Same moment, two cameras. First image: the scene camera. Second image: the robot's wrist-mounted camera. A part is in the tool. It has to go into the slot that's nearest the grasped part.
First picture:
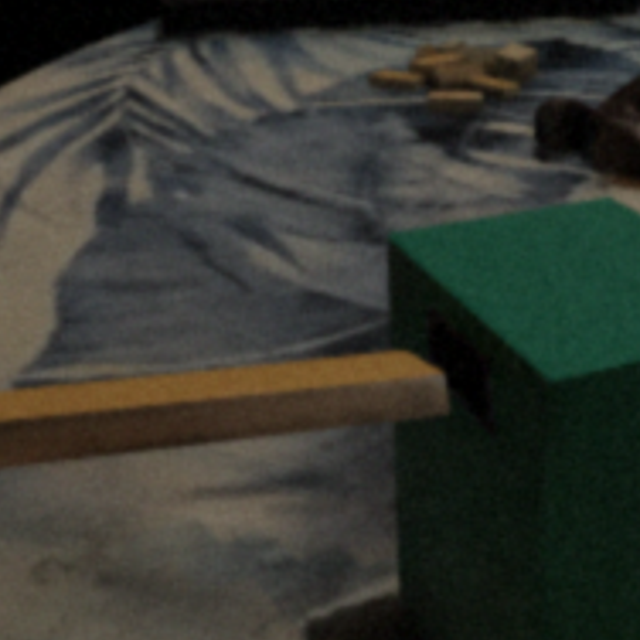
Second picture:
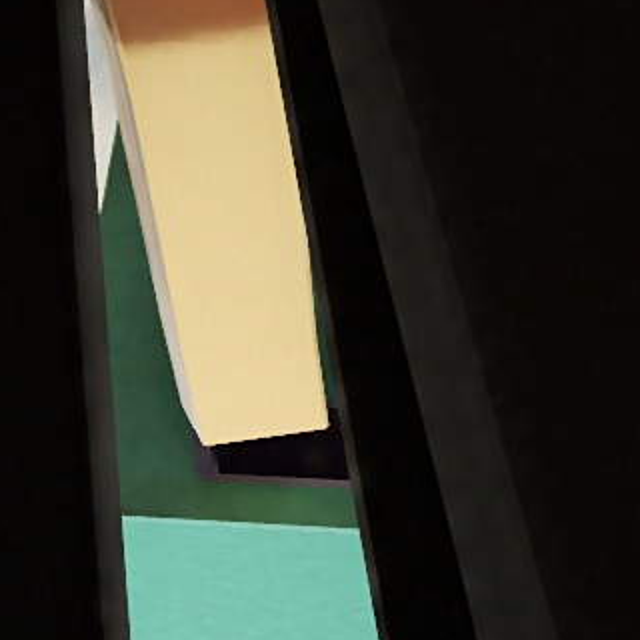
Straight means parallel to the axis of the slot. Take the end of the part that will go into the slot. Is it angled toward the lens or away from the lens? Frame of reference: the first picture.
Away from the lens
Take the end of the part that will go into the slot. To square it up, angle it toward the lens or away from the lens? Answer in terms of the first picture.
Toward the lens
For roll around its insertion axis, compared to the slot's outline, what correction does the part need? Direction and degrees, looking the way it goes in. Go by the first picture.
Clockwise 12°
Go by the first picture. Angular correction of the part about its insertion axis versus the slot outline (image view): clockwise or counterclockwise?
clockwise
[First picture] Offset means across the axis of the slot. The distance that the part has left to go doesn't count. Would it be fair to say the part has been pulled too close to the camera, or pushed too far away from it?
pulled
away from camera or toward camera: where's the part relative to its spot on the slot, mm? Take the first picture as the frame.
toward camera, 1.8 mm
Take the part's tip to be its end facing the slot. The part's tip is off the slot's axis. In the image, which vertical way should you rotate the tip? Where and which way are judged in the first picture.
Up
